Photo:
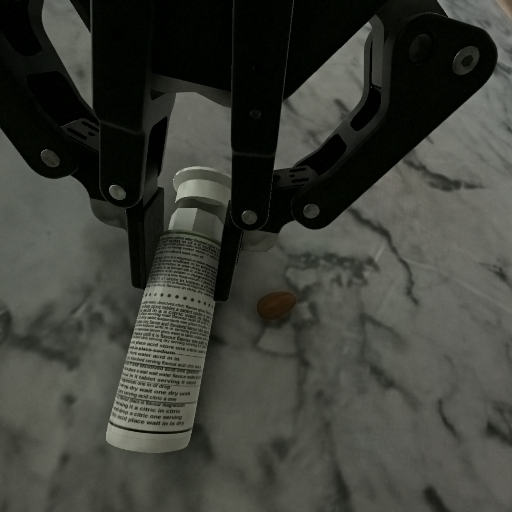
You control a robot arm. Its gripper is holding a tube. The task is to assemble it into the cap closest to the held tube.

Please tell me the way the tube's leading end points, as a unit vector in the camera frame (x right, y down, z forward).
[0.13, -0.93, 0.35]
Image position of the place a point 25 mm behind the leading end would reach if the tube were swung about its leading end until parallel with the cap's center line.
[186, 272]
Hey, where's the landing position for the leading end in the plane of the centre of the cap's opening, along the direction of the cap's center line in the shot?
[199, 211]
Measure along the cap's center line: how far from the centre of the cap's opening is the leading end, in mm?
4.9 mm
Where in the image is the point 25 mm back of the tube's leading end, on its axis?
[186, 271]
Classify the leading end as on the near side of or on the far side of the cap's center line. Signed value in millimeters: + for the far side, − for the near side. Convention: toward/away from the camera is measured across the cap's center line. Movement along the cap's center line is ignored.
-0.3
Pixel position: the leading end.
[197, 220]
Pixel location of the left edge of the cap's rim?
[178, 206]
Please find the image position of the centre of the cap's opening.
[205, 212]
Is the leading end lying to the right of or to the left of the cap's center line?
left
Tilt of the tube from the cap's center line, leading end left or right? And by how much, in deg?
right, 0.6 degrees
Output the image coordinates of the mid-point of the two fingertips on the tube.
[185, 281]
